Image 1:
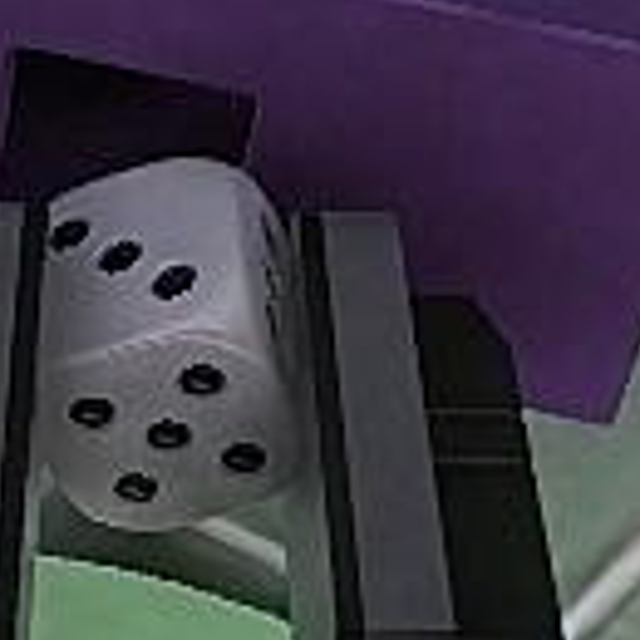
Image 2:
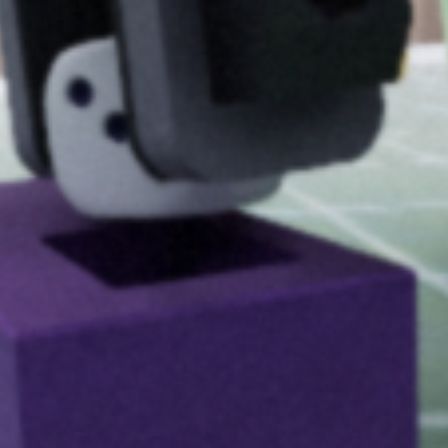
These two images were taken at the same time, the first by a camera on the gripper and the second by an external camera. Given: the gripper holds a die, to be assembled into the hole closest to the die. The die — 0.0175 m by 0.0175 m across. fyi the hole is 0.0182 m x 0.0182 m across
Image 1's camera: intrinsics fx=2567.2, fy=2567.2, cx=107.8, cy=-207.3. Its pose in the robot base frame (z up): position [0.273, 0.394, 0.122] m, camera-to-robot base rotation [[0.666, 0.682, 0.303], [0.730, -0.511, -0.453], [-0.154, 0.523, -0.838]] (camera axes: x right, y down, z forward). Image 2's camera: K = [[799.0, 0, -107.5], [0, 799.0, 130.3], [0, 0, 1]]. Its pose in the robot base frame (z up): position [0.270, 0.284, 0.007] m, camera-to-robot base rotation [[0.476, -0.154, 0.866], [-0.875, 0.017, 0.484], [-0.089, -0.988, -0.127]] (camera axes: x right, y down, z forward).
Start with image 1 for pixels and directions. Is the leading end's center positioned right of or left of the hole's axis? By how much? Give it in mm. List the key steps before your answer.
Leading end at (166, 253), hole at (115, 169)
Gap along the axis ≈ 2.4 mm
Pushed straight in, it lands at (170, 230)
Its miss has a component of 66.6 px right
Scale that way ≈ 14.05 px/mm
Offset = 66.6 / 14.05 = 4.7 mm
=> right, 4.7 mm
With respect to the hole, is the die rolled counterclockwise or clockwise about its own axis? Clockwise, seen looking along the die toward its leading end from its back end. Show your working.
Across its leading end, its midline runs from (53, 287) to (281, 218)
Matched to the hole, that would run from (44, 239) to (287, 267)
So it's rolled about 31° counterclockwise
=> counterclockwise
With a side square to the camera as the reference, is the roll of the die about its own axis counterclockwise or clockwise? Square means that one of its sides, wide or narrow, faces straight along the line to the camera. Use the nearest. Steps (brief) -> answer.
Across its leading end, its midline runs from (53, 287) to (281, 218)
Square to the camera, that would run from (43, 254) to (289, 252)
So it's rolled about 21° counterclockwise
=> counterclockwise
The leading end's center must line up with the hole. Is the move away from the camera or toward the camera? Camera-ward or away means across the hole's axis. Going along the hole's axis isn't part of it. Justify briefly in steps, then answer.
Image 1: leading end at (166, 253), hole at (115, 169)
Image 2: leading end at (176, 206), hole at (159, 247)
Let g be the gap along the axis, d the offset away from image 1's camera, and s the offset to the right in image 1
s ≈ 4.7 mm
In image 1 it looks 4.9 mm out along the axis: 0.66 g + 0.75 d - 0.01 s = 4.9
In image 2 it looks 4.1 mm out along the axis: 0.96 g + 0.13 d + 0.25 s = 4.1
Solving: g = 2.4 mm, d = 4.4 mm
=> toward
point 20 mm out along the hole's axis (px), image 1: (68, 370)
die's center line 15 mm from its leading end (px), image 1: (168, 410)
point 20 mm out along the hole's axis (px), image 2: (149, 37)
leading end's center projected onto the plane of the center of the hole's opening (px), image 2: (177, 229)
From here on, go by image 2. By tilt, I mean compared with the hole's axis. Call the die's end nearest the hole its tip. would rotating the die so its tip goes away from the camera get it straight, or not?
yes
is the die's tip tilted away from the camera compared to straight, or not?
no
